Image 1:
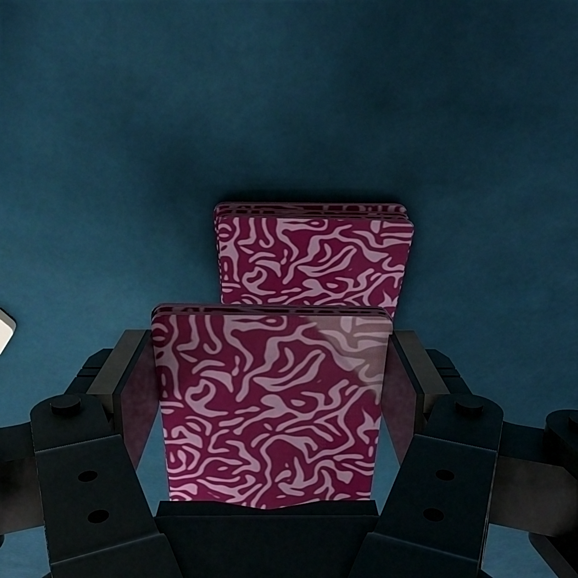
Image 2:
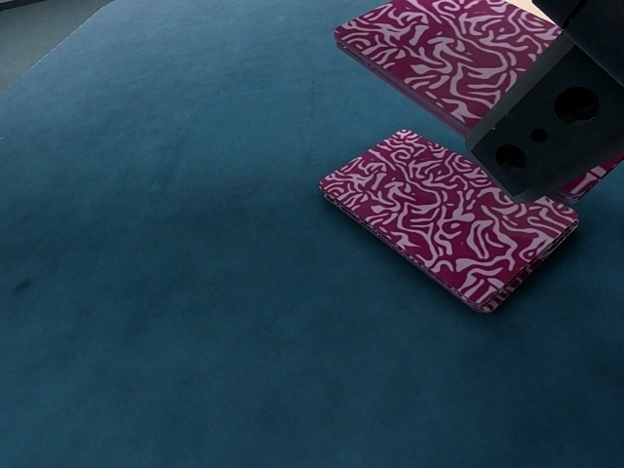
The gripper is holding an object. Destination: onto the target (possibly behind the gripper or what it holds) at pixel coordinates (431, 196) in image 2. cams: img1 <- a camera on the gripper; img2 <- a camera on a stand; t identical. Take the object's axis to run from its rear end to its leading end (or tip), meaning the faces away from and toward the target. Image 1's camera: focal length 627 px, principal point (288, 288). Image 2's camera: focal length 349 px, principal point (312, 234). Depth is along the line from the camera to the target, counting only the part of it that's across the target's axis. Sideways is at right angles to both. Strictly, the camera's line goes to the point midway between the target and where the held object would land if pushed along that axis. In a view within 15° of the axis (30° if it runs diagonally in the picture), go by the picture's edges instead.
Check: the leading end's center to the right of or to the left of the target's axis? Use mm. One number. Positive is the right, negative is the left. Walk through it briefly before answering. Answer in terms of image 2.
Leading end at (491, 72), target at (431, 196)
Gap along the axis ≈ 48.4 mm
Pushed straight on, it lands at (466, 188)
Its miss has a component of 32.3 px to the right
Scale that way ≈ 2.57 px/mm
Offset = 32.3 / 2.57 = 12.6 mm
=> +12.6
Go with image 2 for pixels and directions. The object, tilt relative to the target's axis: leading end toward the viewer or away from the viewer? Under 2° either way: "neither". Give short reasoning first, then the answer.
Leading end at (491, 72)
10 mm back along its center line: (505, 40)
If it were straight, that would be at (498, 37)
The difference has a component of 1.9 px toward the viewer
At about 1.48 px/mm, that's 1.9 / 1.48 = 1.3 mm
Its rear end leans asin(1.3 / 10) = 7° that way, so its leading end points away from the viewer
=> away
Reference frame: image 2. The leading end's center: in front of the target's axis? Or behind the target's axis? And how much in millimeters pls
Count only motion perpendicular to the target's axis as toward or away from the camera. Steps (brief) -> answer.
Image 2: leading end at (491, 72), target at (431, 196)
Image 1: leading end at (268, 434), target at (309, 319)
Let g be the gap along the axis, d the offset away from image 2's camera, and s the offset to the right in image 2
s ≈ 12.5 mm
In image 2 it looks 39.6 mm out along the axis: 0.73 g + 0.69 d - 0.04 s = 39.6
In image 1 it looks -12.4 mm across the axis (right is positive): -0.88 d - 0.48 s = -12.4
Solving: g = 48.1 mm, d = 7.3 mm
=> 7.3 mm behind
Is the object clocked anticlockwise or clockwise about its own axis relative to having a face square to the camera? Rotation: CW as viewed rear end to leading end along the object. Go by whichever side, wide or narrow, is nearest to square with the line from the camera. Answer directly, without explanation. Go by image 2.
clockwise
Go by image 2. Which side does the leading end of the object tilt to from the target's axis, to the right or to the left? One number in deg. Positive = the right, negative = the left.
-11
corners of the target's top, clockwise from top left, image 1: (217, 215), (418, 220), (377, 396), (227, 393)
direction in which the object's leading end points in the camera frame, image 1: [-0.02, -0.53, 0.85]
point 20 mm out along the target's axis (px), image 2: (436, 157)
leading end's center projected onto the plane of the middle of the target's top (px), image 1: (271, 305)
